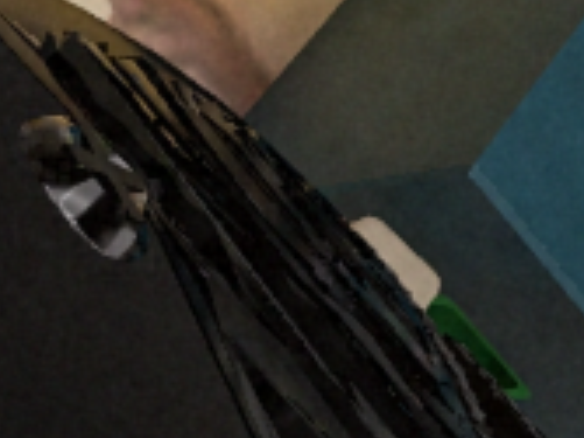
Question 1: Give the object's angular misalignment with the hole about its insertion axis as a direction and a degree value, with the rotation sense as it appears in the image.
anticlockwise 11 deg
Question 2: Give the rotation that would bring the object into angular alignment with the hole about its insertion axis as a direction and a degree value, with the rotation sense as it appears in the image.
clockwise 11 deg
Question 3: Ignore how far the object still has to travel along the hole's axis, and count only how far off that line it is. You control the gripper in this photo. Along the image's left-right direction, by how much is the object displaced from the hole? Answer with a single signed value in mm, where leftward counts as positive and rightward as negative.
+7.0 mm
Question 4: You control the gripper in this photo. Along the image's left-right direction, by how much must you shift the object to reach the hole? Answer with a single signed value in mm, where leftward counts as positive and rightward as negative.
-7.0 mm
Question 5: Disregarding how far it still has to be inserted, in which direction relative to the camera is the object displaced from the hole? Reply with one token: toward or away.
toward
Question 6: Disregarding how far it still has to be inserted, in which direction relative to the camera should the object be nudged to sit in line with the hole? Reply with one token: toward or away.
away
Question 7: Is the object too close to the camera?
Yes.
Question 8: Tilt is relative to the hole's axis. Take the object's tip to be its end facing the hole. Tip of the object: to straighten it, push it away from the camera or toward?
Away
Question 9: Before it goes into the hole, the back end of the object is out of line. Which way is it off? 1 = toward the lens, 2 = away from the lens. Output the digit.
2
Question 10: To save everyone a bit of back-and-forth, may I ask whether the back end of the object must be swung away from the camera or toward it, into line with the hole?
Toward
